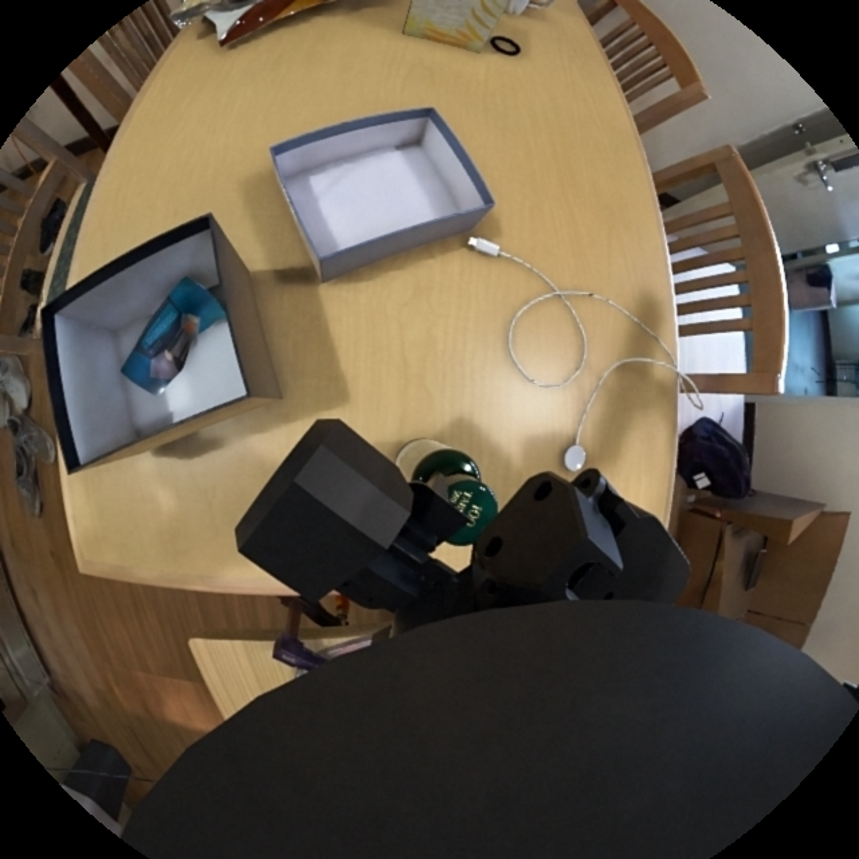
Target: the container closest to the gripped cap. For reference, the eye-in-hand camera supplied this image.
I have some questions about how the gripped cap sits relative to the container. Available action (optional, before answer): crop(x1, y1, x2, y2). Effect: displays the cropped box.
crop(390, 410, 530, 550)
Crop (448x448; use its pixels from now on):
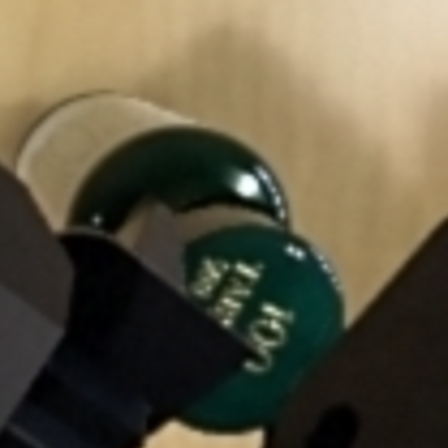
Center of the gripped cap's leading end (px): (213, 306)
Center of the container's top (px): (221, 272)
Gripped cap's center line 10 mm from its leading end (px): (230, 322)
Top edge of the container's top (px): (223, 192)
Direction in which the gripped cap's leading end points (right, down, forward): [-0.25, -0.09, 0.97]
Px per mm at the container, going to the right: 5.0
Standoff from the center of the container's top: 0.003 m
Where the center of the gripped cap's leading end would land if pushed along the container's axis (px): (207, 302)
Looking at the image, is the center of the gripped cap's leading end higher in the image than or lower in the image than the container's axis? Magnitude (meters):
0.006 m lower
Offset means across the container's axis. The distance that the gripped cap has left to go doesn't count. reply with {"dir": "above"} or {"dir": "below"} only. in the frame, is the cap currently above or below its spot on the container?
{"dir": "below"}
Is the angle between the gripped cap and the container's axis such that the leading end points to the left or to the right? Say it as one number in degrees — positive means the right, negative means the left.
0
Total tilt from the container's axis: 1°
